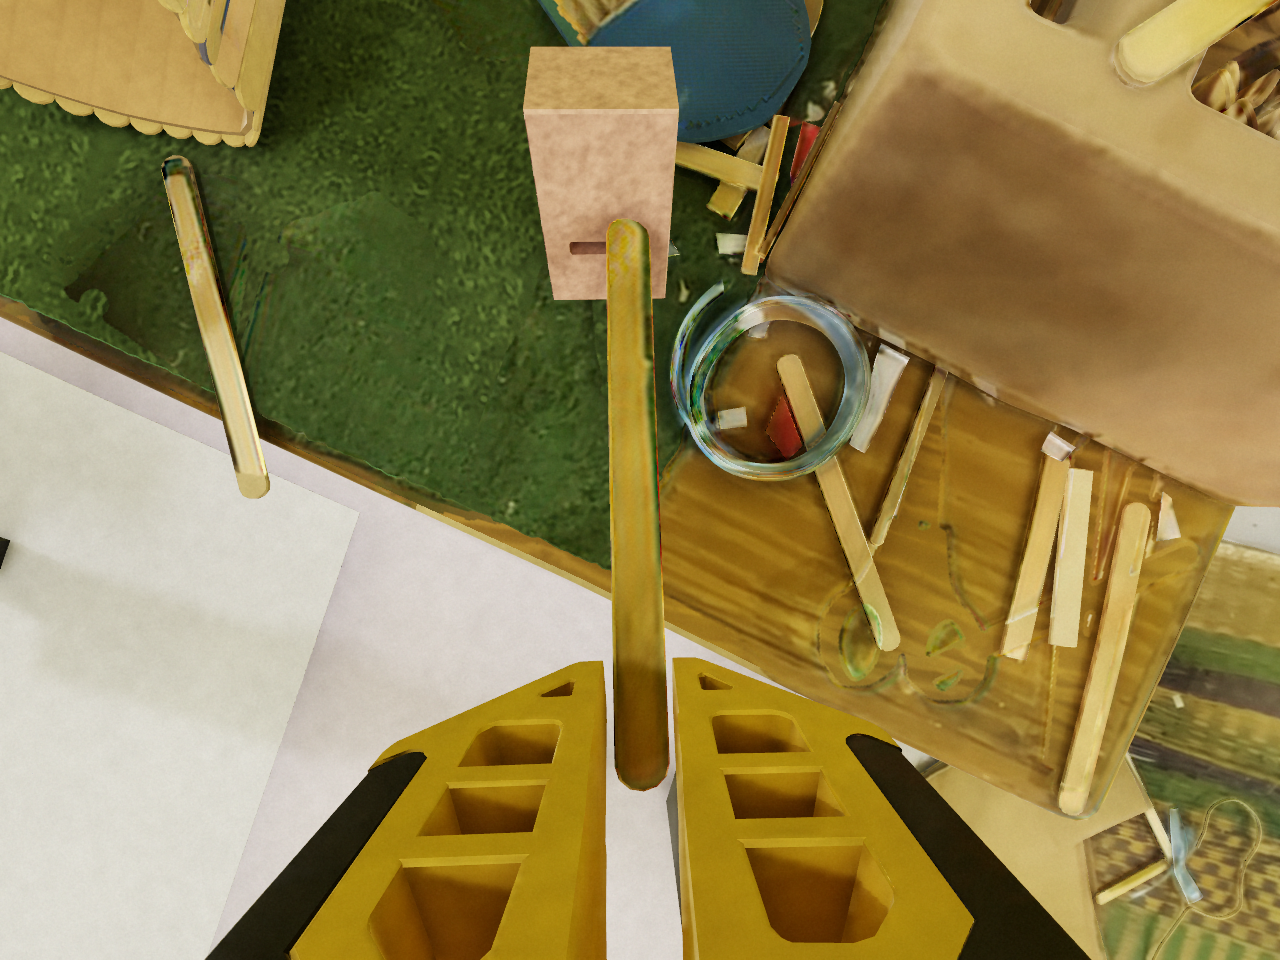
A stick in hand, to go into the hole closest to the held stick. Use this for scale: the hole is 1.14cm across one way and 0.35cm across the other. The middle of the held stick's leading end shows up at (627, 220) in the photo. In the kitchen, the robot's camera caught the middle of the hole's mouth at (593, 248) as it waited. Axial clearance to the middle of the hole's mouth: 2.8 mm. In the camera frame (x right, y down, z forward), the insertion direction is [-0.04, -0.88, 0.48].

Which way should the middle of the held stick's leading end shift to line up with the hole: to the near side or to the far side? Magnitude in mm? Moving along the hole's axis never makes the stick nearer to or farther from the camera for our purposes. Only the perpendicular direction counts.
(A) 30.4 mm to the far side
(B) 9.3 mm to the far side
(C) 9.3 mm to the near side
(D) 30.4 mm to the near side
B

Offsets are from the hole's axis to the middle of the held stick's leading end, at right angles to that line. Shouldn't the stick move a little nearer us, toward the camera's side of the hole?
No

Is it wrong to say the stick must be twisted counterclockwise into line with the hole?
No

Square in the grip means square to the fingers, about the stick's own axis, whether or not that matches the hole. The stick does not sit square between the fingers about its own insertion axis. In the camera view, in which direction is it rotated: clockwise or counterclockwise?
Clockwise

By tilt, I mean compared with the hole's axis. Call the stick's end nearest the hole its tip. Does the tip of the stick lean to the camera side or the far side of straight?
It leans to the camera side, by 16°.
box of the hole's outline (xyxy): [569, 241, 617, 254]
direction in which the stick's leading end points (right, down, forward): [-0.03, -0.97, 0.23]
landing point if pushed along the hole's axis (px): (627, 212)
